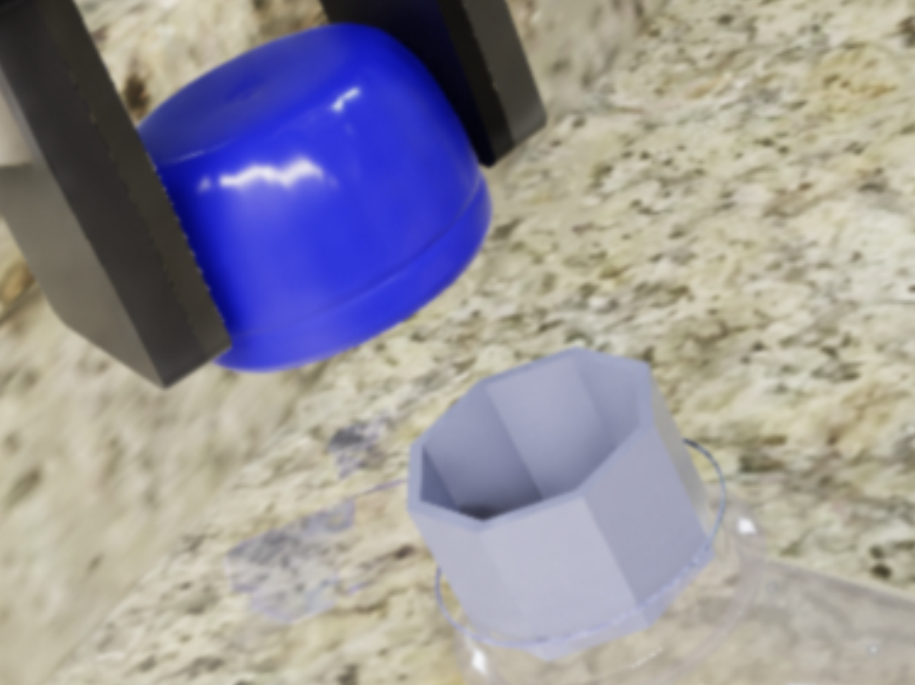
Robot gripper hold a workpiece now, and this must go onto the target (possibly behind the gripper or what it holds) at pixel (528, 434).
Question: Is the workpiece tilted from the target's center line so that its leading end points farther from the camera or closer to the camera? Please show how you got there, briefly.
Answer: Leading end at (348, 280)
20 mm back along its center line: (247, 96)
If it were straight, that would be at (251, 101)
The difference has a component of 6.5 px farther from the camera
At about 4.15 px/mm, that's 6.5 / 4.15 = 1.6 mm
Its rear end leans asin(1.6 / 20) = 5° that way, so its leading end points closer to the camera
So: closer
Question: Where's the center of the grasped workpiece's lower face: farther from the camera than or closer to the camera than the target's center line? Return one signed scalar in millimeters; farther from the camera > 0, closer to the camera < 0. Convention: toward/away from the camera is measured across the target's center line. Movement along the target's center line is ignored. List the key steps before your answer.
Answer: Leading end at (348, 280), target at (528, 434)
Gap along the axis ≈ 16.6 mm
Pushed straight on, it lands at (421, 414)
Its miss has a component of 67.2 px farther from the camera
Scale that way ≈ 5.41 px/mm
Offset = 67.2 / 5.41 = 12.4 mm
So: 12.4
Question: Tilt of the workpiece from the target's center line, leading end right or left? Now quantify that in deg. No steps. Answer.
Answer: 0°
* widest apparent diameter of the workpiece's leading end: 331 px
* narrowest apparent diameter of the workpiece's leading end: 125 px
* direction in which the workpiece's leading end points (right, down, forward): [0.37, 0.78, 0.51]
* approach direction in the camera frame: [0.34, 0.75, 0.57]
